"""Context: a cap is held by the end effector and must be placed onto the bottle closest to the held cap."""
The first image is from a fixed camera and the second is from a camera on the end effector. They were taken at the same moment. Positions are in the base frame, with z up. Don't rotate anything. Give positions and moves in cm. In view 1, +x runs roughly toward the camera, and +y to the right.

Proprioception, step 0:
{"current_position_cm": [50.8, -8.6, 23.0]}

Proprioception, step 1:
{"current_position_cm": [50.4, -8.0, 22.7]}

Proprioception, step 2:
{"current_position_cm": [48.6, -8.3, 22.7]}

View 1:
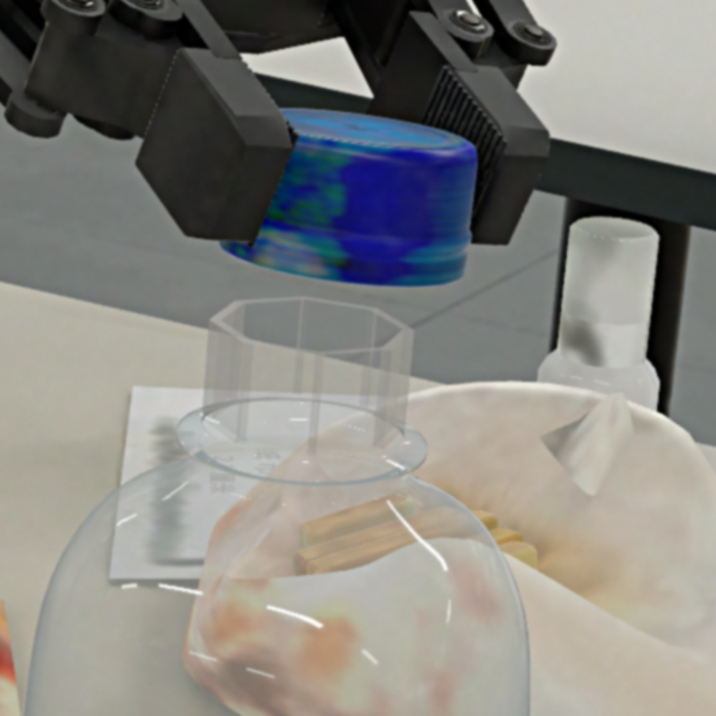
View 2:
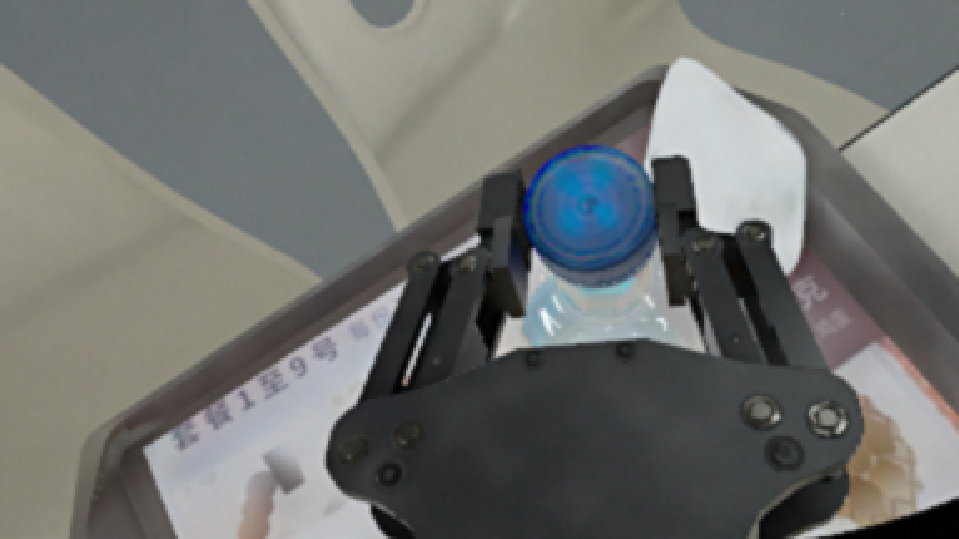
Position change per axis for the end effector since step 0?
[-2.2, 0.3, -0.3]
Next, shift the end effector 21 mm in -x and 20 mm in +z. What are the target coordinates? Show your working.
Now at [48.6, -8.3, 22.7]
Move by [-2.1, 0.0, 2.0]
x: 48.6 - 2.1 = 46.5
y: -8.3 + 0.0 = -8.3
z: 22.7 + 2.0 = 24.7
Answer: [46.5, -8.3, 24.7]
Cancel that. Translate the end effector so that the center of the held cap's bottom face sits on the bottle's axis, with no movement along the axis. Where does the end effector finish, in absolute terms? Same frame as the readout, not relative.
[48.4, -8.6, 22.7]
